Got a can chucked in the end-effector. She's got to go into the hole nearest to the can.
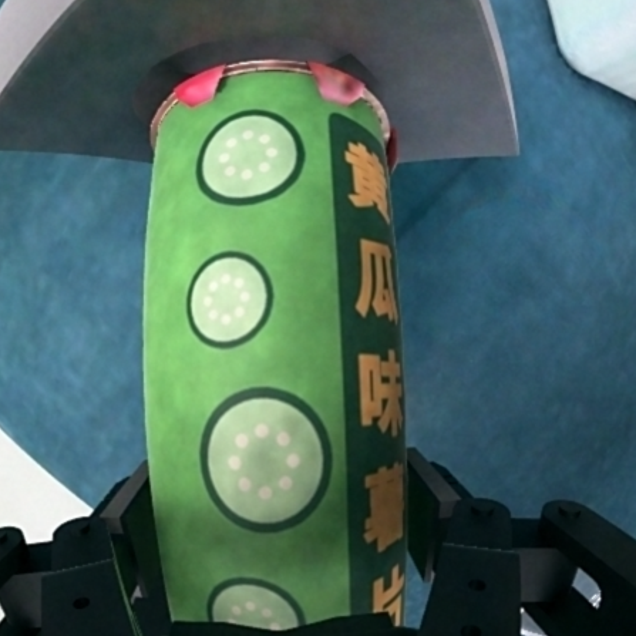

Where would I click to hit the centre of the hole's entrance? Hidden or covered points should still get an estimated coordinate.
x=258, y=100
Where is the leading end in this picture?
x=273, y=139
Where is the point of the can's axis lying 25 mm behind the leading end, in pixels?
x=273, y=212
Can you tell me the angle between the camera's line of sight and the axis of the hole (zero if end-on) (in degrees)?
63.6
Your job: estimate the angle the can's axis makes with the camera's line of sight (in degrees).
53.8
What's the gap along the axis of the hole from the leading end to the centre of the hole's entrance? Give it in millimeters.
11.9 mm
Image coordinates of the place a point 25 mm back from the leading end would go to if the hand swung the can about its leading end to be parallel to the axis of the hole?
x=276, y=219
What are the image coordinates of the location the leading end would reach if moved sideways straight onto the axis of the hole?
x=259, y=136
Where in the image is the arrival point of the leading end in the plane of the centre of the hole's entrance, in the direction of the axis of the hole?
x=272, y=104
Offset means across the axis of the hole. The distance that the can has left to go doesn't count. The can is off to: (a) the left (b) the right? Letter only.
b
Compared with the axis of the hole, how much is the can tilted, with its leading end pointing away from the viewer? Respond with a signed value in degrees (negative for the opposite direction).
15.4
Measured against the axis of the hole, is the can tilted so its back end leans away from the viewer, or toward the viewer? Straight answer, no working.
Toward
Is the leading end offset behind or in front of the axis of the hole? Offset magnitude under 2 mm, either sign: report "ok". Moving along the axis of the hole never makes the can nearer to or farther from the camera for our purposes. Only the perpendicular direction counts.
Behind
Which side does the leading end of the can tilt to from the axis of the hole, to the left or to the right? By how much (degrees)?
1.9° right
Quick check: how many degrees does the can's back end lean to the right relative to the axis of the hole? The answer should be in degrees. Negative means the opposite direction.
-1.9
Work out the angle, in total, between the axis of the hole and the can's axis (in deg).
15.5
